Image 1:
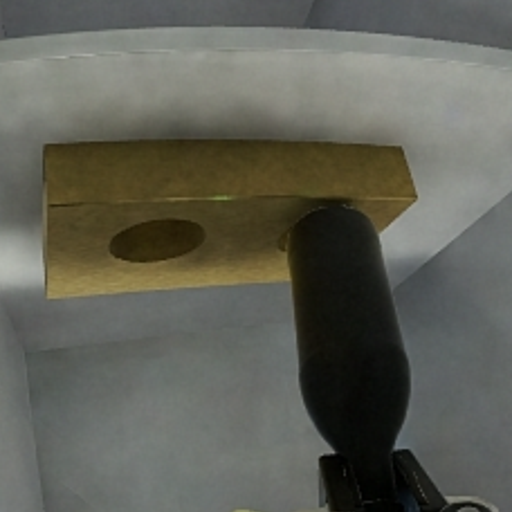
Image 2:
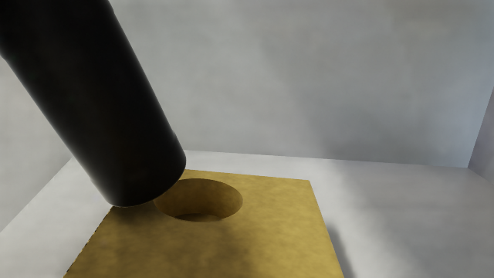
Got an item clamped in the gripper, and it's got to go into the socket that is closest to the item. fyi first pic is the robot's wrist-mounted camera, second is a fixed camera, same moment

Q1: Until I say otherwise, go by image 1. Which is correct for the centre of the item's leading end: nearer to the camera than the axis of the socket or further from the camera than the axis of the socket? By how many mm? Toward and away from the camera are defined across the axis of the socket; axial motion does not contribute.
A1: 20 mm nearer
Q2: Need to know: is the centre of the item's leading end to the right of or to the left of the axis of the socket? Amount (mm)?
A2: 3 mm right
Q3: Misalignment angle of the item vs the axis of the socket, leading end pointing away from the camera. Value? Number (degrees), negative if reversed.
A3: 27
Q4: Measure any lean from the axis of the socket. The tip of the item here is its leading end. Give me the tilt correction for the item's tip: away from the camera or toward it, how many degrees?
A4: Toward the camera, 27°
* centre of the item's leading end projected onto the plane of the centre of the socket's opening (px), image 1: (325, 213)
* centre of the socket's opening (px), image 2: (198, 197)
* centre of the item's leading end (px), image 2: (147, 177)
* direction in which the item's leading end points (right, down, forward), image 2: [0.29, 0.79, 0.55]
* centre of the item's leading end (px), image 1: (331, 239)
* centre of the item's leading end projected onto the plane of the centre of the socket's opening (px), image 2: (147, 201)
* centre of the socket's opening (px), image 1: (321, 235)
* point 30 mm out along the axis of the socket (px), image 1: (338, 310)
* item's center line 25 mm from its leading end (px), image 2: (114, 122)
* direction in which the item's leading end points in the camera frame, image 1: [-0.01, -0.81, 0.59]
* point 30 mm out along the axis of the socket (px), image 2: (203, 125)
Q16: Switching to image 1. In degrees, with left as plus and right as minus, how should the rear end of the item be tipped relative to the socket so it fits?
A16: -2°
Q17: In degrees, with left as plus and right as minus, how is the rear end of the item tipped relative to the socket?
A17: +2°
